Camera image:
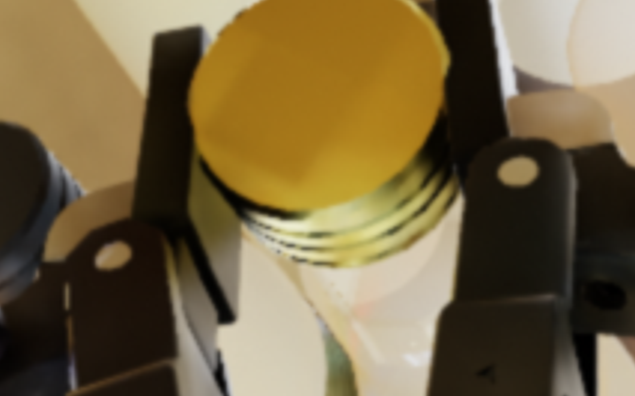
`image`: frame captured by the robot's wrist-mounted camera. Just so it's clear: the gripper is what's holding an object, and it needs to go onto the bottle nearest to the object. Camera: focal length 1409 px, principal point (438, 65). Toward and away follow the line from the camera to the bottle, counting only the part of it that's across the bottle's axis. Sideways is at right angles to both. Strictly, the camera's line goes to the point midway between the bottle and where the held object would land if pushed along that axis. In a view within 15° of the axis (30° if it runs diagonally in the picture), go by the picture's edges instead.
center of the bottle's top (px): (403, 240)
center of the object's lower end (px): (349, 149)
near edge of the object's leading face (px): (406, 250)
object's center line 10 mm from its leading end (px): (330, 117)
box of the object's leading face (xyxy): [227, 38, 473, 268]
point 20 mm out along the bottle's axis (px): (362, 168)
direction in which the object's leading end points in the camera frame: [0.18, 0.47, 0.87]
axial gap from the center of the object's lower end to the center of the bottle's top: 22.6 mm
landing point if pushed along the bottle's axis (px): (395, 231)
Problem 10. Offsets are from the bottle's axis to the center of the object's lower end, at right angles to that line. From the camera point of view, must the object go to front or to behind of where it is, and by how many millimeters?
To front, 2.0 mm
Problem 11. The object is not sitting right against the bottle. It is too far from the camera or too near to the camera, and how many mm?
Too far from the camera, by 2.0 mm.
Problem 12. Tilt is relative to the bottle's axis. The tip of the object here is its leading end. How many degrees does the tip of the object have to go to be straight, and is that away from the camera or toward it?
9.6°, toward the camera
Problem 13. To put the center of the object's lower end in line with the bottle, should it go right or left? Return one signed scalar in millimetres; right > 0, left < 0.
0.3
